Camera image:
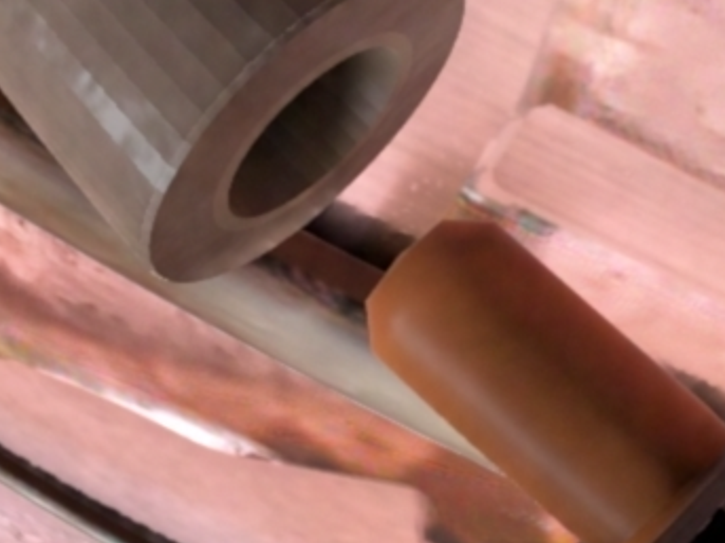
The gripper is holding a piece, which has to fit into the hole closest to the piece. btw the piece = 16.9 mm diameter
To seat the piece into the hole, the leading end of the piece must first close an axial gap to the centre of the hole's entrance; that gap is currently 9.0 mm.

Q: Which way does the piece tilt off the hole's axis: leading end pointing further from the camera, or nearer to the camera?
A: Nearer
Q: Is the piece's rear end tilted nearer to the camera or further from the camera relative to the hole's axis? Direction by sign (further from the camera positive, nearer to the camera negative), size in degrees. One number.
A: 13
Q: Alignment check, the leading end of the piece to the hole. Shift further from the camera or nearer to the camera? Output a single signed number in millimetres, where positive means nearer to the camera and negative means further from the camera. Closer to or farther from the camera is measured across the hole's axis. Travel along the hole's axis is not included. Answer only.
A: 12.5
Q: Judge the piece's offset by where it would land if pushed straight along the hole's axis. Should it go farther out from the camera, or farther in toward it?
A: Farther in toward the camera, 12.5 mm.
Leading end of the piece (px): x=399, y=255
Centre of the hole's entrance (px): x=316, y=135
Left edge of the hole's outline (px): x=234, y=216
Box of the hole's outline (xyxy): [227, 46, 400, 218]
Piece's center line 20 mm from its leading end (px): x=564, y=403
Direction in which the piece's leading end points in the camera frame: [-0.74, -0.67, 0.06]
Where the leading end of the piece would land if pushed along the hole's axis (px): x=330, y=186
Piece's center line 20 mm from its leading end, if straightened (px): x=562, y=415
